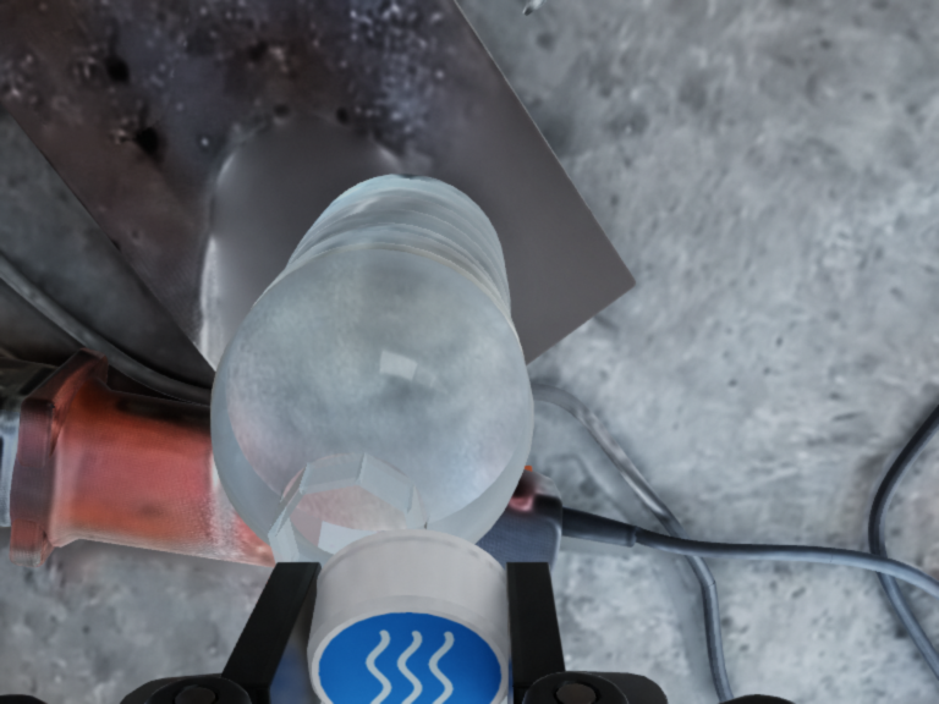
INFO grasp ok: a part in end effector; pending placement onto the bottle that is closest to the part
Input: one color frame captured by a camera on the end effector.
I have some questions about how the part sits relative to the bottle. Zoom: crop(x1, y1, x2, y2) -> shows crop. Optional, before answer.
crop(110, 134, 680, 704)
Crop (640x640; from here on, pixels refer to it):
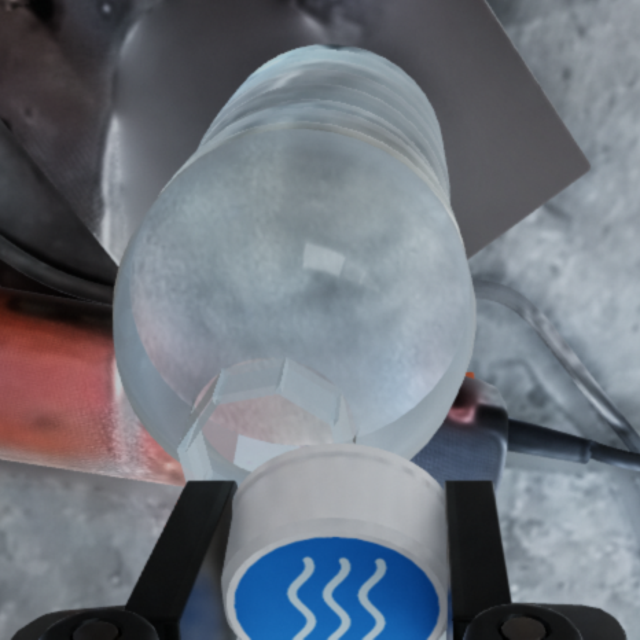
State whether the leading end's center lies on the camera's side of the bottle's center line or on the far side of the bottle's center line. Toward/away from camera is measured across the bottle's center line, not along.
far side
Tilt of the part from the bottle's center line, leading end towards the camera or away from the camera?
towards
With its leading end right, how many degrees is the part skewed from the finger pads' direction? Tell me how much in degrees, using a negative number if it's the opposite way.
0
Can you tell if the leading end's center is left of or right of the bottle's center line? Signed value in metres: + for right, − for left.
0.0122
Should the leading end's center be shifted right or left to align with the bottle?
left
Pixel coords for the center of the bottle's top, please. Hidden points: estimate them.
(265, 464)
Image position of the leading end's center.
(342, 527)
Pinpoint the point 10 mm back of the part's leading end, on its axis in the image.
(337, 584)
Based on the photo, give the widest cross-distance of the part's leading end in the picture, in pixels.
227 px
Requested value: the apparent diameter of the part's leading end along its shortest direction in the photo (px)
159 px
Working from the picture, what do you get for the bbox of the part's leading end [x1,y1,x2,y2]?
[229, 443, 455, 602]
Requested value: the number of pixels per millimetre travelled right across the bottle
6.8
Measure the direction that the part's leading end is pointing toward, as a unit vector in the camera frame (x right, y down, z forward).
[0.01, -0.54, 0.84]
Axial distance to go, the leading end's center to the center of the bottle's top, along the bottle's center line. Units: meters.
0.0114 m
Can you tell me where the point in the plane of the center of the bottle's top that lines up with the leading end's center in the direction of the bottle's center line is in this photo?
(345, 486)
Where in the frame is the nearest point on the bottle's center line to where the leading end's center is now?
(256, 504)
